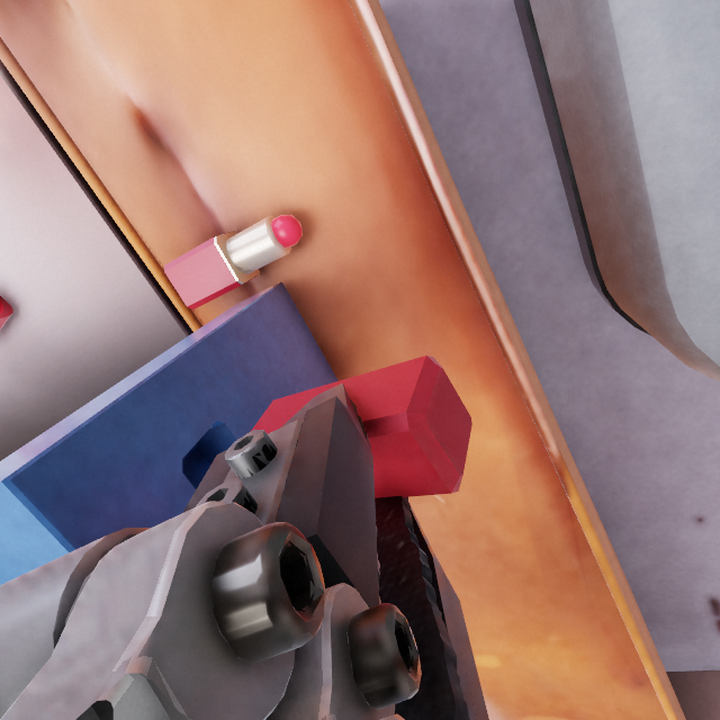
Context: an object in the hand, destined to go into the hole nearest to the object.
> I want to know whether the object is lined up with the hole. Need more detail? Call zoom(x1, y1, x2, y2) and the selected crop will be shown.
zoom(110, 240, 500, 630)
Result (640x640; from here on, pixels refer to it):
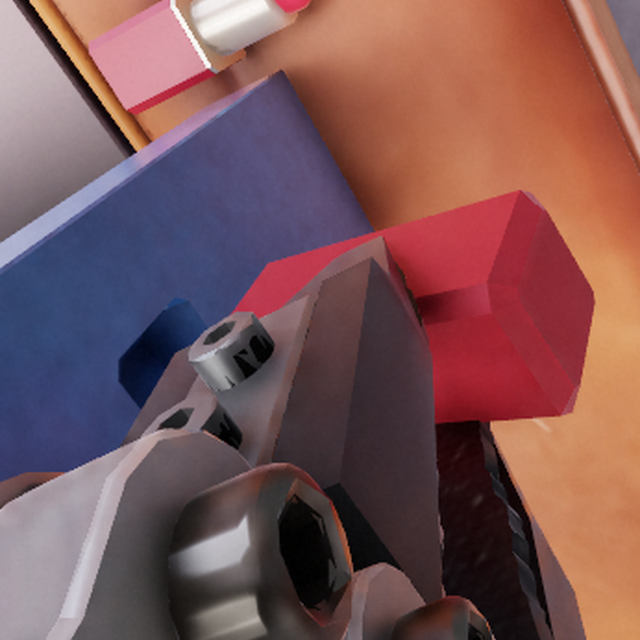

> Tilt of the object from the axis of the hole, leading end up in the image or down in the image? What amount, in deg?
5° up

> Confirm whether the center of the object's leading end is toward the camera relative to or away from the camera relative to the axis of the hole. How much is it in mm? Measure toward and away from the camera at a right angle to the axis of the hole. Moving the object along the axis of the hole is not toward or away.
1 mm toward

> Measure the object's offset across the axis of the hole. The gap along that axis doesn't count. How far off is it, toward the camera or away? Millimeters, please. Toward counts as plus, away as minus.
+1 mm

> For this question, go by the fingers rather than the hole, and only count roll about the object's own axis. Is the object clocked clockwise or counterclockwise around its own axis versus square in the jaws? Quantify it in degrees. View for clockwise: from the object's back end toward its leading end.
7° counterclockwise

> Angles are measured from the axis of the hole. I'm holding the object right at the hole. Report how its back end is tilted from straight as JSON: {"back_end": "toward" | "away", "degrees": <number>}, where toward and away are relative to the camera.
{"back_end": "toward", "degrees": 12}

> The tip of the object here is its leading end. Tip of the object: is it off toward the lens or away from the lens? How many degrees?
Away from the lens, 12°

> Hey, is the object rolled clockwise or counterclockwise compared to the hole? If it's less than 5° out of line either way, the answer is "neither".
counterclockwise
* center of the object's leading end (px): (282, 347)
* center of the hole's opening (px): (185, 376)
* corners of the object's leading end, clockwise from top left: (274, 254), (346, 342), (291, 447), (202, 353)
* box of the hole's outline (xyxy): [109, 290, 245, 473]
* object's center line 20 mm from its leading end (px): (383, 328)
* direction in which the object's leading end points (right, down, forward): [-0.79, 0.25, 0.56]
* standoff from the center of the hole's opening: 20 mm
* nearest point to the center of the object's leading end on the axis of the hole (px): (284, 344)
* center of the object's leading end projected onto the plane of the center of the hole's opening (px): (182, 379)
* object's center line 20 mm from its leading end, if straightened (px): (396, 310)
